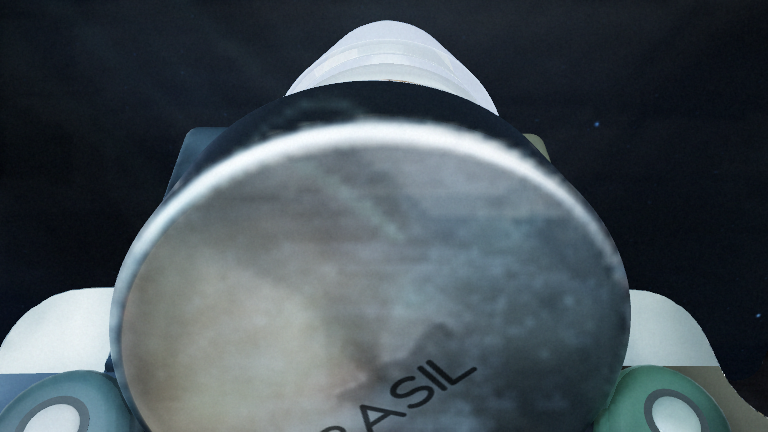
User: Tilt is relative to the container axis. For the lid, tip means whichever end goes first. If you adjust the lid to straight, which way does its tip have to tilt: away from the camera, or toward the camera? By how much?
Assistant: Away from the camera, 3.3 degrees
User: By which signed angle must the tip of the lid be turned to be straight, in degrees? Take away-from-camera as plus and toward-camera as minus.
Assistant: +3.3°
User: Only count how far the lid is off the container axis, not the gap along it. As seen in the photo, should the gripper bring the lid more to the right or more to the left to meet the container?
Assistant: It should bring it more to the right.
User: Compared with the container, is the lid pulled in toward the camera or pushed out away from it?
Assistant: Pushed out
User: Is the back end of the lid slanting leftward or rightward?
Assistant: It slants rightward.
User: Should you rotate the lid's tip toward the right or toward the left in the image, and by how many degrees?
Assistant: Toward the right, 3.5°
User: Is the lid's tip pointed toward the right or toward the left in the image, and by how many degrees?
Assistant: Toward the left, 3.5°
